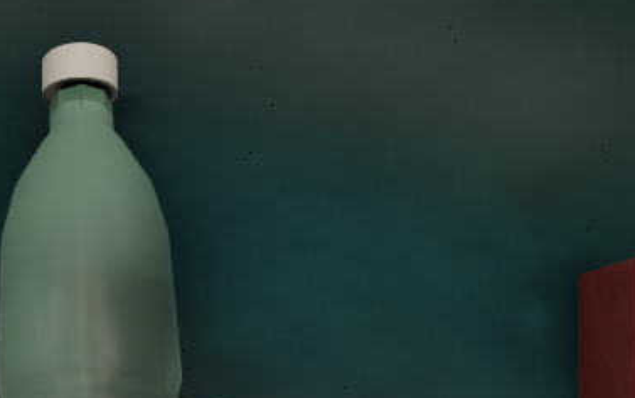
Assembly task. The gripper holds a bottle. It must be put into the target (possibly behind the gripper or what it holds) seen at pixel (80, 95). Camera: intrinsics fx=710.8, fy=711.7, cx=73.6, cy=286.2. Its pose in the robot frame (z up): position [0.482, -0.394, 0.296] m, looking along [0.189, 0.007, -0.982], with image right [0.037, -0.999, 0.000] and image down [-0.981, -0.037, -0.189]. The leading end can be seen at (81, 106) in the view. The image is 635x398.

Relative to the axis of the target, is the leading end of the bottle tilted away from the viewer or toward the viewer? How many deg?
Away, 17°

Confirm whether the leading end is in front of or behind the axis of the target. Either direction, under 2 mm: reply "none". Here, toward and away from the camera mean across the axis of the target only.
none

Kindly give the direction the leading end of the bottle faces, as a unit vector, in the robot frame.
[0.96, 0.05, -0.29]

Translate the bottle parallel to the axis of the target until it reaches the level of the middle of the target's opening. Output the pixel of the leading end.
(80, 95)

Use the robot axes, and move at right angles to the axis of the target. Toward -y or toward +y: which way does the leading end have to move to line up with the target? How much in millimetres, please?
0 mm

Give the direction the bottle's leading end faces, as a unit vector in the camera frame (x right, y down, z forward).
[-0.02, -0.89, 0.46]

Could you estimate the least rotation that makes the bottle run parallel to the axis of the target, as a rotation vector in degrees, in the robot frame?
[1, -17, 0]

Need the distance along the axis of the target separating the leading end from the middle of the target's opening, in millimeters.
5 mm

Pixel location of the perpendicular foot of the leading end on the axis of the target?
(80, 105)

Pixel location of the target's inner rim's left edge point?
(46, 95)

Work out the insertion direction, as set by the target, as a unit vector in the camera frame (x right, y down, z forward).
[-0.01, -0.98, 0.19]

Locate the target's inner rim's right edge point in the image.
(113, 94)

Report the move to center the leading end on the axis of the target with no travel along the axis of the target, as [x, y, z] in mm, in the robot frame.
[0.0, 0.3, 0.4]

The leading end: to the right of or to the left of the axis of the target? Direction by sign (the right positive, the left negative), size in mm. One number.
0

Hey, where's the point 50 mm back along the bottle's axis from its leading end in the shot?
(83, 211)
